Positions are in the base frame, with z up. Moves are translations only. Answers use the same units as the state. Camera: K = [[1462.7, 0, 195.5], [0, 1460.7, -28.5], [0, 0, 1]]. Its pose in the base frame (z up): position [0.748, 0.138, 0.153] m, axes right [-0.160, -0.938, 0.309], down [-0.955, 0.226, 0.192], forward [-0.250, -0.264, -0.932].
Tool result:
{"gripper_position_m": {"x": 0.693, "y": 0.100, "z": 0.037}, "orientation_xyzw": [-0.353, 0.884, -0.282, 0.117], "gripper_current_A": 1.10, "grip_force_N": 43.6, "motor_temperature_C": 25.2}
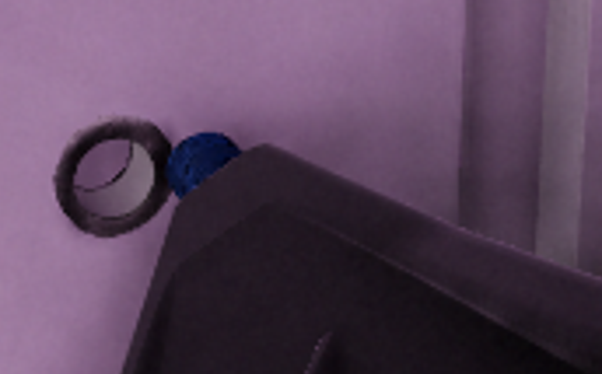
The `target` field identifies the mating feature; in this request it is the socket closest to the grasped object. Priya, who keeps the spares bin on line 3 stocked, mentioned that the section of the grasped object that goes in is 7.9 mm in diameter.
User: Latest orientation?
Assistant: [-0.353, 0.884, -0.282, 0.117]

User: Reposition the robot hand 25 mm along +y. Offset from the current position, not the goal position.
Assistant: {"x": 0.000, "y": 0.025, "z": 0.000}
